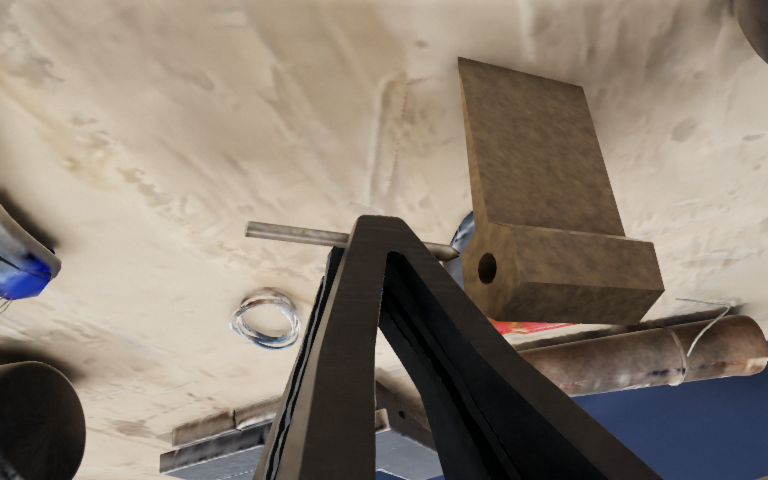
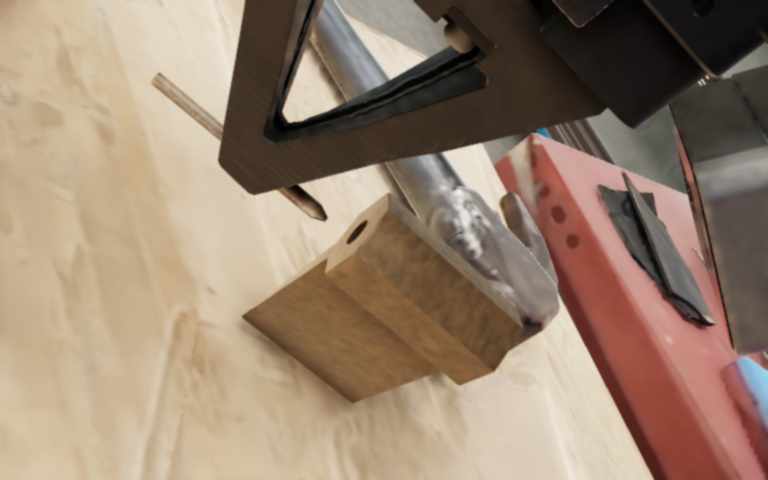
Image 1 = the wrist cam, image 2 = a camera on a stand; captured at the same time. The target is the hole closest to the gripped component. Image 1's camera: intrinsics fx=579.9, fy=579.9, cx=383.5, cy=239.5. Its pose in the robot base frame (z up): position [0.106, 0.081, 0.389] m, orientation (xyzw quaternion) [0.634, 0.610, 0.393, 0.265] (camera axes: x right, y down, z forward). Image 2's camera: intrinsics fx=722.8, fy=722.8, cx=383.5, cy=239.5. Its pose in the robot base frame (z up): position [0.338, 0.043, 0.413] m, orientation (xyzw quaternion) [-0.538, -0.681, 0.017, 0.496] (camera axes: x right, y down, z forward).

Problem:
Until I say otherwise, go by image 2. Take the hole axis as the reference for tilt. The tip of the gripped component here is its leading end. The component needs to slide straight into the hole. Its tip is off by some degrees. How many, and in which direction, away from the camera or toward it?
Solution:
2 degrees, toward the camera.

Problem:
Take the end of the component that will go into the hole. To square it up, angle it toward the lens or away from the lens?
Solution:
Away from the lens

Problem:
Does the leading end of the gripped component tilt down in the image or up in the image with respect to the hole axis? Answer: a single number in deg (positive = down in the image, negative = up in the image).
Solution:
-1

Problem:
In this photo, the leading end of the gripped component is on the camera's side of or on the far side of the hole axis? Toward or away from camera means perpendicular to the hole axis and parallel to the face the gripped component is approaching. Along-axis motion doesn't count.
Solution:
Far side
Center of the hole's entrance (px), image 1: (487, 268)
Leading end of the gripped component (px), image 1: (458, 254)
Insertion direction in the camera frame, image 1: [0.91, 0.08, 0.41]
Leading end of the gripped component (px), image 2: (326, 219)
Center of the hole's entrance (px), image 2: (357, 232)
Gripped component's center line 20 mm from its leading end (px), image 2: (258, 163)
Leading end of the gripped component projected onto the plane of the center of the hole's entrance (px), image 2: (348, 239)
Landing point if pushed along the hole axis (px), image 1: (484, 256)
